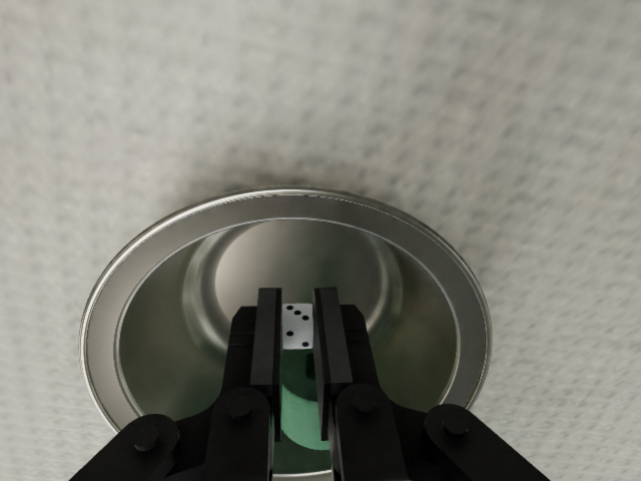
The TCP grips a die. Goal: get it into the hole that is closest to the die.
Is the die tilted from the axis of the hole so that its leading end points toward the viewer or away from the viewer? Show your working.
If it were straight, the die would be seen about 49° from end-on
It's seen about 44° from end-on
Its rear end leans 49 - 44 = 5° toward the viewer, so its leading end points away from the viewer
Answer: Away
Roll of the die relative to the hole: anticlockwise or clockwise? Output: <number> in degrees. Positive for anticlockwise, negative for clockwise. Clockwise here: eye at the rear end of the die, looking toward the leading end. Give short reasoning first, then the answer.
Across its leading end, its midline runs from (280, 339) to (314, 338)
Matched to the hole, that would run from (280, 339) to (314, 338)
So it's rolled about 0°
Answer: 0
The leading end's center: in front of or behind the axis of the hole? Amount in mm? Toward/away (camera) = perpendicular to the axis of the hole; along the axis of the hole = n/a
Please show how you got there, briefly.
Leading end at (297, 338), hole at (323, 365)
Gap along the axis ≈ 14.1 mm
Pushed straight in, it lands at (297, 371)
Its miss has a component of 6.1 px toward the viewer
Scale that way ≈ 2.14 px/mm
Offset = 6.1 / 2.14 = 2.9 mm
Answer: In front, 2.9 mm
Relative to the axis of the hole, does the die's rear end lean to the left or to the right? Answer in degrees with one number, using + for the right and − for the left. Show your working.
Leading end at (297, 338)
10 mm back along its center line: (297, 315)
If it were straight, that would be at (297, 314)
The difference has a component of 0.2 px to the right
At about 3.23 px/mm, that's 0.2 / 3.23 = 0.1 mm
Its rear end leans asin(0.1 / 10) = 1° that way, so its leading end points to the left
Answer: 1
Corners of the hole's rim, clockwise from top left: (304, 353), (340, 352), (343, 378), (305, 379)
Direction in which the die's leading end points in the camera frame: [-0.03, 0.83, 0.55]
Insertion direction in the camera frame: [-0.02, 0.87, 0.49]
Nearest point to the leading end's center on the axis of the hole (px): (324, 333)
